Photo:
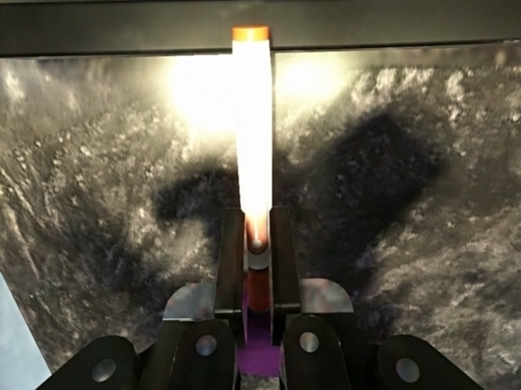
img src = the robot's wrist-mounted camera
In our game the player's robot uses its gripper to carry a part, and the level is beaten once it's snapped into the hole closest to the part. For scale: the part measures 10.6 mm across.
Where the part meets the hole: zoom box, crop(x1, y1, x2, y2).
crop(210, 230, 320, 340)
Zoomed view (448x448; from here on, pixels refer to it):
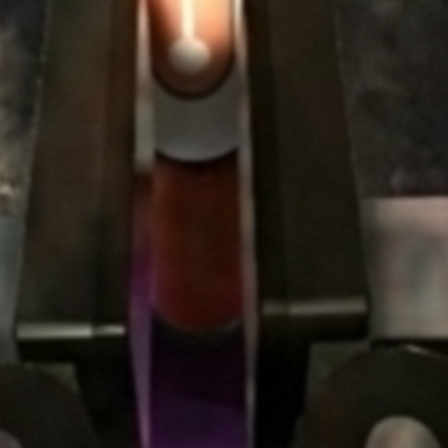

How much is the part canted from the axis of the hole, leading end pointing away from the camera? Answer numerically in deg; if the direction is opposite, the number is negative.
-1

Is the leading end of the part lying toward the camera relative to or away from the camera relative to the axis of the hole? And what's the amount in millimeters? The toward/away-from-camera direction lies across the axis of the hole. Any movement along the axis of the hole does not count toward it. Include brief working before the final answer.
Leading end at [201, 290], hole at [194, 286]
Gap along the axis ≈ 2.0 mm
Pushed straight in, it lands at [198, 302]
Its miss has a component of 14.0 px toward the camera
Scale that way ≈ 8.56 px/mm
Offset = 14.0 / 8.56 = 1.6 mm
So: 1.6 mm toward

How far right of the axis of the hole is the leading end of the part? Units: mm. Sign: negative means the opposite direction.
+0.8

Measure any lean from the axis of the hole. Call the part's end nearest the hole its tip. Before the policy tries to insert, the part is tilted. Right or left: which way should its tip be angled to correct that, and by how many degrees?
Left, 11 degrees

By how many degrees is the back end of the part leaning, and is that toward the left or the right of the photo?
11°, toward the left.
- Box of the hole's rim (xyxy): [138, 238, 250, 338]
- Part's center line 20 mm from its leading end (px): [196, 149]
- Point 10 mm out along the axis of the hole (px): [210, 225]
